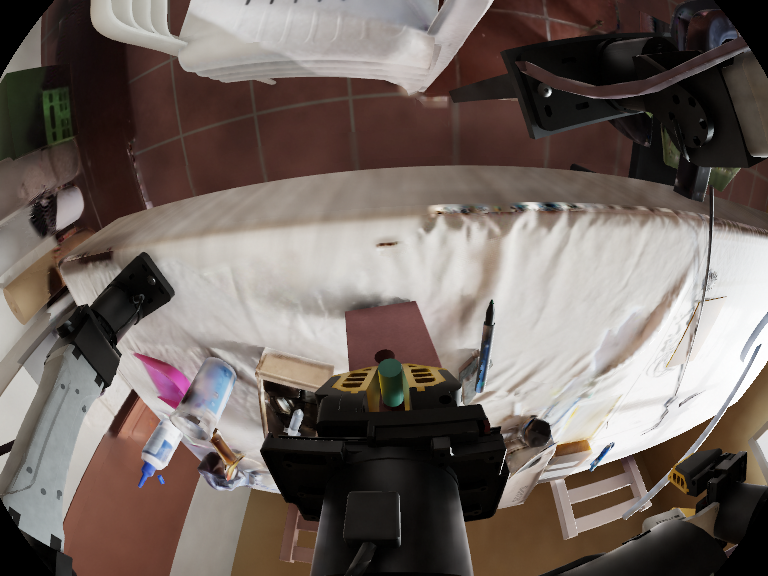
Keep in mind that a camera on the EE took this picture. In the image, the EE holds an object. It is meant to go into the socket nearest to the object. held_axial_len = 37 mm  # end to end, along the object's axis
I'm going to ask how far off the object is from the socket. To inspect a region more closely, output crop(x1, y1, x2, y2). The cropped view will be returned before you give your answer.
crop(330, 330, 430, 430)
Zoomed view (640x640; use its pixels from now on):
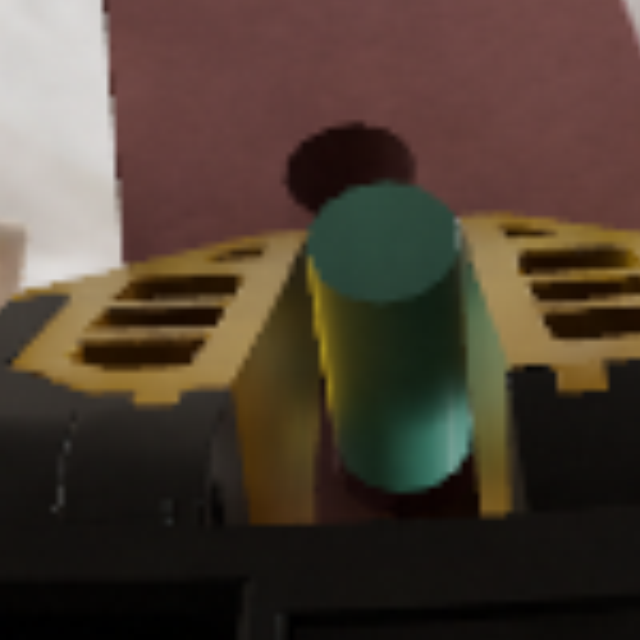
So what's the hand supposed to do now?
Swing the object's back end 4 degrees to the far side, pivoting on its leading end. Then slide it straight in.
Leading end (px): (403, 435)
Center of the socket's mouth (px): (409, 454)
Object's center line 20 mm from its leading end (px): (393, 337)
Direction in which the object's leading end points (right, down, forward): [0.07, 0.79, 0.61]
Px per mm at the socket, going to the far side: 7.0
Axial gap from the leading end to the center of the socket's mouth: 0.0042 m
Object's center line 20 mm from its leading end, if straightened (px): (391, 326)
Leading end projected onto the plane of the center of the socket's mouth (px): (405, 456)
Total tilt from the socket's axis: 4 degrees
